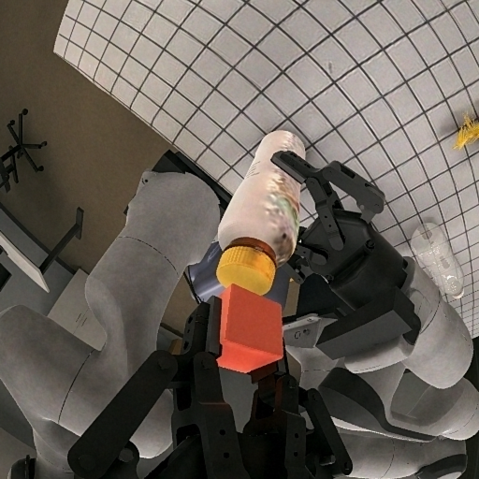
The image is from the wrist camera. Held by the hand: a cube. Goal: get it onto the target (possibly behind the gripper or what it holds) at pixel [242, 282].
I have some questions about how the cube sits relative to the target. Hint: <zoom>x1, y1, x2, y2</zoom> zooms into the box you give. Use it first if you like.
<zoom>200, 250, 350, 400</zoom>
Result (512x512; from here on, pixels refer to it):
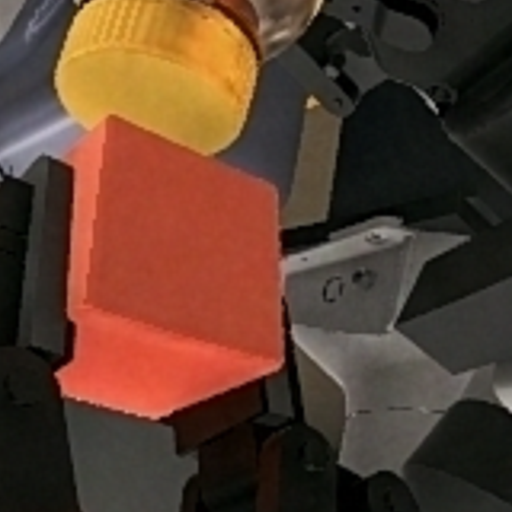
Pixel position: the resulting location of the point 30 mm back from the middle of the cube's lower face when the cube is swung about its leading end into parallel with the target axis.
(92, 347)
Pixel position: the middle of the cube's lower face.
(141, 195)
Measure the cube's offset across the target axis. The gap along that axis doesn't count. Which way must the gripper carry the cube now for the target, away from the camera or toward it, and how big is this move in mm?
Away from the camera, 2 mm.
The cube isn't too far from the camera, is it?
No, it isn't.
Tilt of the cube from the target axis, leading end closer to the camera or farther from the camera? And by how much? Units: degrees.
Farther, 8°
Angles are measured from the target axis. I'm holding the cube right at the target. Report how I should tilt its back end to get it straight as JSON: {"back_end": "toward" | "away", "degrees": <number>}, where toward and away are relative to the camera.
{"back_end": "away", "degrees": 8}
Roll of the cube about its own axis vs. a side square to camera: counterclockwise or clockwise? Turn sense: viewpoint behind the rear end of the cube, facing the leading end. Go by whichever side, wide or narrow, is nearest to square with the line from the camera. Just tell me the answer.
Clockwise
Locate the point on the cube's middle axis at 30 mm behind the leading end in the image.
(128, 346)
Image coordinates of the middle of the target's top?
(144, 110)
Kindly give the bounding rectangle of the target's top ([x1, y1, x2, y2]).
[54, 49, 239, 162]
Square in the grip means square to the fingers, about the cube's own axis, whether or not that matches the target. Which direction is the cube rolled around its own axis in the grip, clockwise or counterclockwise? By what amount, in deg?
Counterclockwise, 1°
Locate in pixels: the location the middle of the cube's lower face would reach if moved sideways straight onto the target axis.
(117, 193)
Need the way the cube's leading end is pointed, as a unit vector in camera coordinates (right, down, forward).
[0.07, -0.64, 0.77]
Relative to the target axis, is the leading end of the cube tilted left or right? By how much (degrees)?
Left, 10°
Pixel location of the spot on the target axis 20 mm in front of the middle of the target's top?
(116, 197)
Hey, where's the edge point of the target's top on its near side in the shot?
(160, 56)
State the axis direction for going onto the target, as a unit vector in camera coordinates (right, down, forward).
[0.27, -0.70, 0.67]
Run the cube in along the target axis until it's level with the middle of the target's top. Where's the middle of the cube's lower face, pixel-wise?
(167, 111)
